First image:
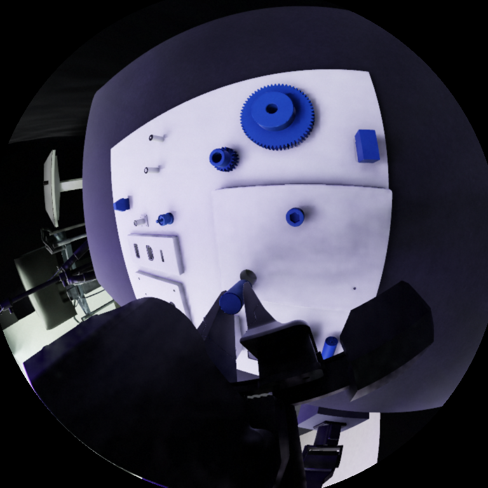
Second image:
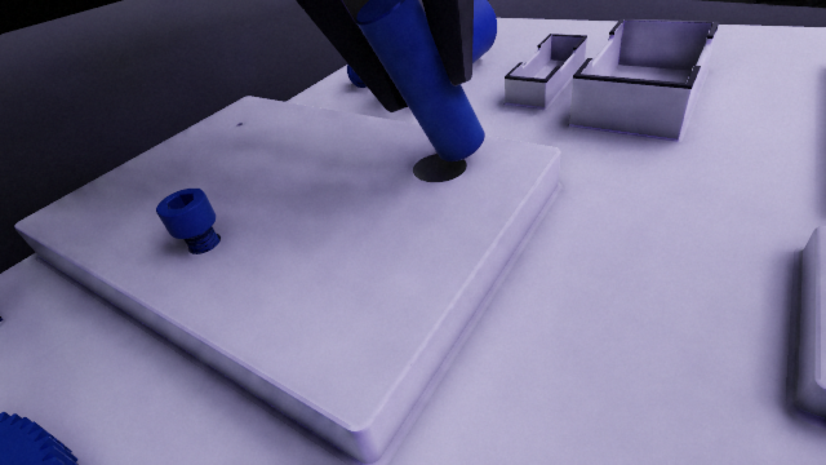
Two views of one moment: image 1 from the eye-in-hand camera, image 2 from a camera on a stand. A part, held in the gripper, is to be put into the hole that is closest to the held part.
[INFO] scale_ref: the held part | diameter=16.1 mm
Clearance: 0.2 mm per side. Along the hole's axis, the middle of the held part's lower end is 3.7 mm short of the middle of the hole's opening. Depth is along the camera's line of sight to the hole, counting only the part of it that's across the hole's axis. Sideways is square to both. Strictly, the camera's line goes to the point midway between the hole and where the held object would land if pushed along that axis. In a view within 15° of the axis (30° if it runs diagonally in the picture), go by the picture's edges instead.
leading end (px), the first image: (244, 287)
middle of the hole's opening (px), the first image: (248, 277)
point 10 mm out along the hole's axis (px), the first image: (243, 282)
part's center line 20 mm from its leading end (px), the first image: (239, 293)
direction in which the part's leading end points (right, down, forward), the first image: [0.19, 0.01, 0.98]
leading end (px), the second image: (461, 144)
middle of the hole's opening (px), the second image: (439, 166)
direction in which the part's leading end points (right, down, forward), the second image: [0.47, 0.59, 0.66]
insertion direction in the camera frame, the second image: [0.14, 0.76, 0.63]
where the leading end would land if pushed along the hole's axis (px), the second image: (462, 154)
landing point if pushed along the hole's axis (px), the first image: (245, 285)
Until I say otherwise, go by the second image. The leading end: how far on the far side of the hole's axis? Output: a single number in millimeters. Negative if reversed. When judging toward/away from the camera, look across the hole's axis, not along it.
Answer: 6.2
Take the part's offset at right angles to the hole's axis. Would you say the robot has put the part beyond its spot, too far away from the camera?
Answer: Yes
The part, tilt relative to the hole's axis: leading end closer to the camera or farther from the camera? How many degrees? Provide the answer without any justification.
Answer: 8.6 degrees farther
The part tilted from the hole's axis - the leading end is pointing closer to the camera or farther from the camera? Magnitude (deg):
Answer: 8.6 degrees farther
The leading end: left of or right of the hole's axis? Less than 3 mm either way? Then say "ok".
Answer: right
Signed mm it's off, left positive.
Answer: -7.6 mm
